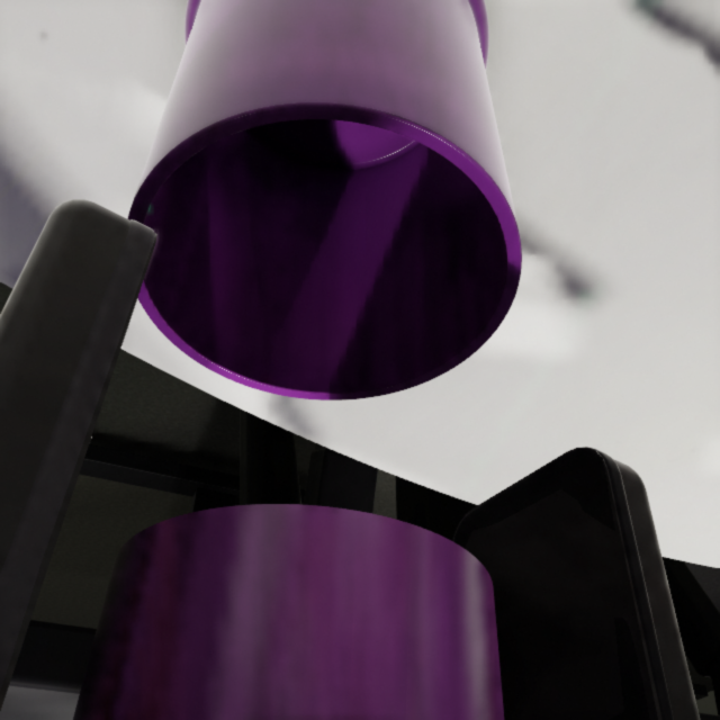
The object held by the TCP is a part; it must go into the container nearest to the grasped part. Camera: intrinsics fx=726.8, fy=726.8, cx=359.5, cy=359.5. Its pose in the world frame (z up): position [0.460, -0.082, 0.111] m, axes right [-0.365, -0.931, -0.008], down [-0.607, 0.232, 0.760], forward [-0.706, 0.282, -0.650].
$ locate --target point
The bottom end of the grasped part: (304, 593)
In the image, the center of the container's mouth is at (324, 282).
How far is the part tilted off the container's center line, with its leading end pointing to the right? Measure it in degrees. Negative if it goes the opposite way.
1
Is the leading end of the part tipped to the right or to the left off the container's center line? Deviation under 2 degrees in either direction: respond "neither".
neither
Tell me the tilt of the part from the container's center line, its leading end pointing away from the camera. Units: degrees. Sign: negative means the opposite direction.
-1
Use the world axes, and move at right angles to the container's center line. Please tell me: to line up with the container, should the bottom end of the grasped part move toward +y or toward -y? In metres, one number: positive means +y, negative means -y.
-0.0001
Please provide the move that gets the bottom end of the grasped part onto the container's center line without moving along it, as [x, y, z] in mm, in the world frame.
[-0.1, -0.1, 0.0]
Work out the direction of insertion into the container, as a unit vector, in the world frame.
[0.00, 0.00, -1.00]
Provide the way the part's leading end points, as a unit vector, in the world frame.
[0.01, -0.03, -1.00]
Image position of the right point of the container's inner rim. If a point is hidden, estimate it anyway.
(503, 294)
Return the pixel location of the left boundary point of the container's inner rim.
(140, 271)
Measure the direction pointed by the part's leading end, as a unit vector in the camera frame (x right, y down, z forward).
[0.03, -0.77, 0.63]
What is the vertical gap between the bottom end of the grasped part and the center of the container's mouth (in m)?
0.0351 m
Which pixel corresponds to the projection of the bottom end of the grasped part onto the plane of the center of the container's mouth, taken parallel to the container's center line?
(323, 282)
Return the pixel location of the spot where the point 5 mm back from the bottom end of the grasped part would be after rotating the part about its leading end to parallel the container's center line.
(300, 659)
